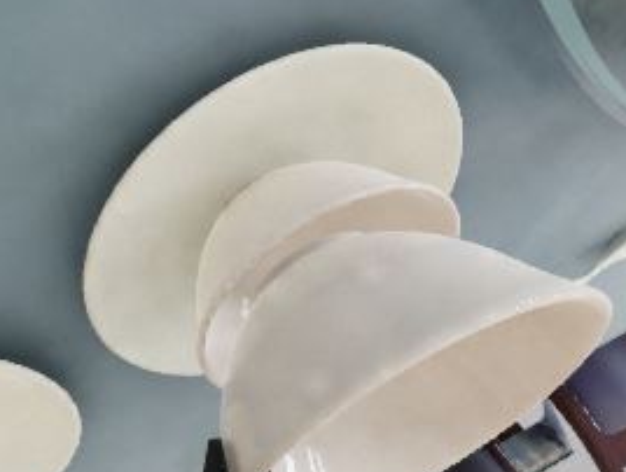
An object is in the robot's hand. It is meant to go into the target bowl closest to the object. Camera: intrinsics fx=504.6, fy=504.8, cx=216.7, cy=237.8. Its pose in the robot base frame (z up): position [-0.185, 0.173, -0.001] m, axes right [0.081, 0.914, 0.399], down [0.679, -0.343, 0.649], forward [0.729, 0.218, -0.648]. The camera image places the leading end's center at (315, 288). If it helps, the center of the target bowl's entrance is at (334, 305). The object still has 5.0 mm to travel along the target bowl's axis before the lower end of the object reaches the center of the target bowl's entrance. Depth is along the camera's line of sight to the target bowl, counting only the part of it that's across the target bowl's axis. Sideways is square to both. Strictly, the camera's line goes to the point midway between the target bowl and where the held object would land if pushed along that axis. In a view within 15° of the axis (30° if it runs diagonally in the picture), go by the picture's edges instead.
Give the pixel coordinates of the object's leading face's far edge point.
(336, 316)

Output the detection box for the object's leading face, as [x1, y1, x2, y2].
[246, 231, 381, 338]

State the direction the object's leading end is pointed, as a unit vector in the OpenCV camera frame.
[-0.38, -0.66, 0.65]

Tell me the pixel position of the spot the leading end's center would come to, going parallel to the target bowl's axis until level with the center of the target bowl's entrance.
(307, 278)

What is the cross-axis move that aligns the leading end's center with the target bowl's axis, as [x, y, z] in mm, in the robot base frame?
[23.9, 12.9, 0.0]

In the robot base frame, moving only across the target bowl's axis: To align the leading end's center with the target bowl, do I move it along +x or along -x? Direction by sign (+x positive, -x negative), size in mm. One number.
+23.9

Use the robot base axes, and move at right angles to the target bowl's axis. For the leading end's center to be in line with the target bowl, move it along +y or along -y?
+y

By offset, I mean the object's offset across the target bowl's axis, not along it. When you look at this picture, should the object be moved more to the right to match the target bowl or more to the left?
right

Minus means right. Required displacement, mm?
-1.9 mm

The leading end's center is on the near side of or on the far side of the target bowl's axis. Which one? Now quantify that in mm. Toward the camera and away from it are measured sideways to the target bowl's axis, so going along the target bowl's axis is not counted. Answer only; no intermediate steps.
Near side, 27.1 mm

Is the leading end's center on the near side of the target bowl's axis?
Yes

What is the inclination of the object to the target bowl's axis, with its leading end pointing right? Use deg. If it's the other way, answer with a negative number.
+1

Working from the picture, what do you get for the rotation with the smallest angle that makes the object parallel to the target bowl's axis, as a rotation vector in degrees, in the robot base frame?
[-1, 0, 0]

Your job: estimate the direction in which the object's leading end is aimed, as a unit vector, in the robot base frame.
[0.00, 0.02, -1.00]
